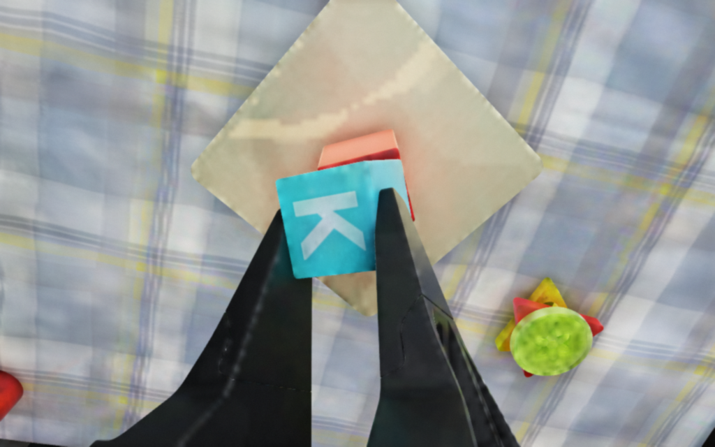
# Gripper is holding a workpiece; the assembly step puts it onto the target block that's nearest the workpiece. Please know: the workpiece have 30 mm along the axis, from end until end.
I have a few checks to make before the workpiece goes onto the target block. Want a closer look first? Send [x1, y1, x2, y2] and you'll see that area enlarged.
[270, 100, 490, 320]
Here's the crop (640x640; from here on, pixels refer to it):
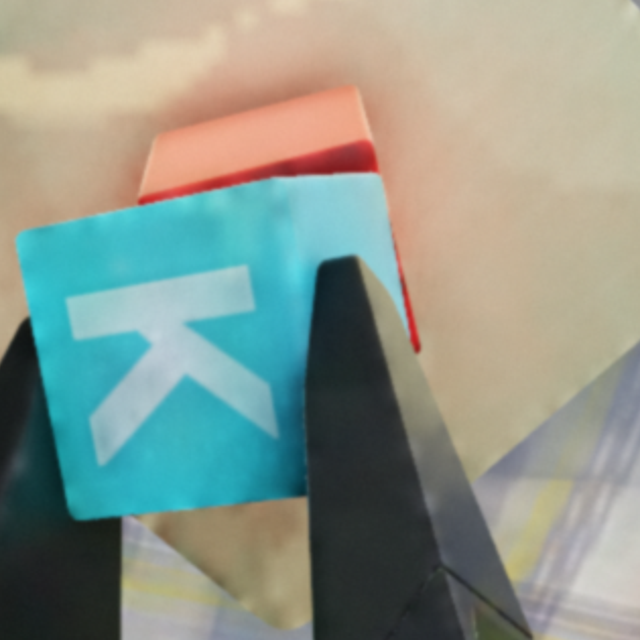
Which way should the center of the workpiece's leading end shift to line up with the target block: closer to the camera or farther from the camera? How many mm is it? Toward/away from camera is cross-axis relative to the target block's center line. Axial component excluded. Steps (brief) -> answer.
Leading end at (286,321), target block at (282,280)
Gap along the axis ≈ 13.9 mm
Pushed straight on, it lands at (284,277)
Its miss has a component of 2.4 px closer to the camera
Scale that way ≈ 7.57 px/mm
Offset = 2.4 / 7.57 = 0.3 mm
=> 0.3 mm farther
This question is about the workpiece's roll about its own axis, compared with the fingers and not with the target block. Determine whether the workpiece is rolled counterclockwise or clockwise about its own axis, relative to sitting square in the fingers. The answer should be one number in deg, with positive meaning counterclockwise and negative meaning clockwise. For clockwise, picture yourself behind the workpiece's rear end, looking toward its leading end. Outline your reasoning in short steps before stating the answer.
Across its leading end, its midline runs from (262,194) to (309,445)
Square in the fingers, that would run from (261,195) to (310,445)
So it's rolled about 1° clockwise
=> -1
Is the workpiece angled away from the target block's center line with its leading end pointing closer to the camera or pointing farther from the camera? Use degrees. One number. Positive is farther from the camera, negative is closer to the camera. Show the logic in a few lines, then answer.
Leading end at (286,321)
30 mm back along its center line: (170,358)
If it were straight, that would be at (291,443)
The difference has a component of 74.6 px closer to the camera
At about 9.58 px/mm, that's 74.6 / 9.58 = 7.8 mm
Its rear end leans asin(7.8 / 30) = 15° that way, so its leading end points farther from the camera
=> 15
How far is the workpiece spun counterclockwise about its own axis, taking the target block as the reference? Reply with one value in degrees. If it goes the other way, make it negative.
-1
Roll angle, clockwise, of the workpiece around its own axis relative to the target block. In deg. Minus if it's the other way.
1
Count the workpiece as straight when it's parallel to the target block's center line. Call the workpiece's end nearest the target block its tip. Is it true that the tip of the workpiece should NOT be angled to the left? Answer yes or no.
no
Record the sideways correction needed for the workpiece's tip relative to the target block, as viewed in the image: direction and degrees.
Left, 22°
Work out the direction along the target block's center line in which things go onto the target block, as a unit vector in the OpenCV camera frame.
[0.01, -0.41, 0.91]
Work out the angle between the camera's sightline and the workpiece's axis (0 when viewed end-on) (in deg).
22
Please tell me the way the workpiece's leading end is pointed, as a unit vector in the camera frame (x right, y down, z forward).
[0.38, -0.14, 0.91]
